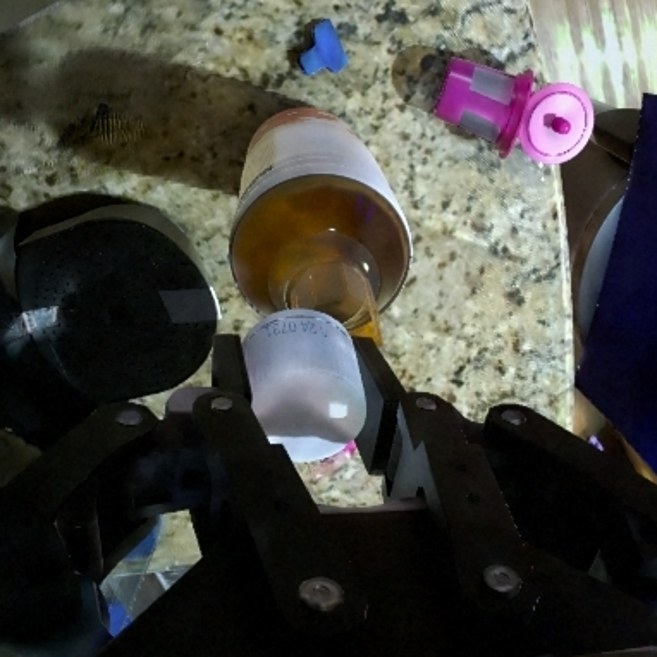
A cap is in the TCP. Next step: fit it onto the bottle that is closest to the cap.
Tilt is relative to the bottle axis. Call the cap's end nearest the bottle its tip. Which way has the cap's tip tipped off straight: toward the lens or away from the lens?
Toward the lens, by 6°.

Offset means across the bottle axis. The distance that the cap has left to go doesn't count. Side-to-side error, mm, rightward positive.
-11.8 mm

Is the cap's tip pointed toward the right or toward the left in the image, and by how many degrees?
Toward the left, 2°

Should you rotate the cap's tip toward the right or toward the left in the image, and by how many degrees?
Toward the right, 2°
